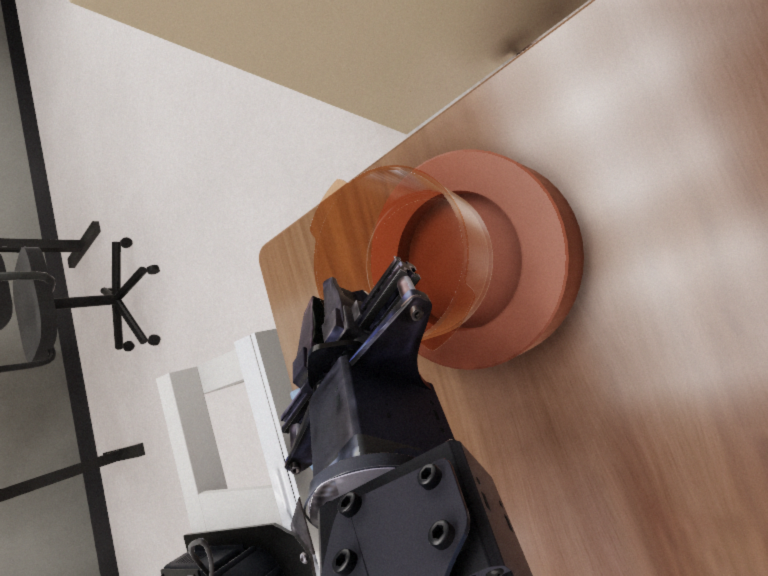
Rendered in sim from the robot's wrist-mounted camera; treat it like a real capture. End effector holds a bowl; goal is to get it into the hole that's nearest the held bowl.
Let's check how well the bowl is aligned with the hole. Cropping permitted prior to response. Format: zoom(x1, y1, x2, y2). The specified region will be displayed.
zoom(310, 130, 590, 410)
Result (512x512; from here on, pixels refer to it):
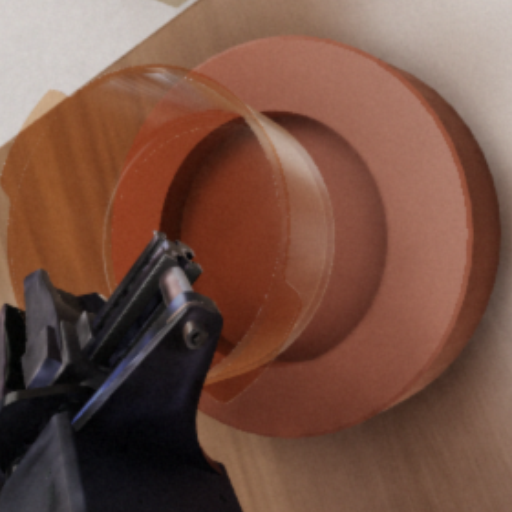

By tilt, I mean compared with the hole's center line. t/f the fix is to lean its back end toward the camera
false

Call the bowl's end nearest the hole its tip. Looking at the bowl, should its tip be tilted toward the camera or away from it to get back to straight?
toward

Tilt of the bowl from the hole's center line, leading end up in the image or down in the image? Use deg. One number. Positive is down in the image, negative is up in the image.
4.4

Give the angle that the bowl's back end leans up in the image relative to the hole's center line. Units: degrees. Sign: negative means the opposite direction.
4.4

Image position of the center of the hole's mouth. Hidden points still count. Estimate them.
[260, 241]

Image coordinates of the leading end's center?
[205, 243]

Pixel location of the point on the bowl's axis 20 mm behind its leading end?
[170, 238]

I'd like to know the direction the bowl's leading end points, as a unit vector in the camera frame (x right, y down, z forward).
[0.56, 0.01, 0.83]

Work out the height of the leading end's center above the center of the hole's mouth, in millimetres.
32.0

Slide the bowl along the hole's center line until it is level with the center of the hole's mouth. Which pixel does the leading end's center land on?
[259, 241]

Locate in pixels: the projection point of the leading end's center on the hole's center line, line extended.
[207, 242]
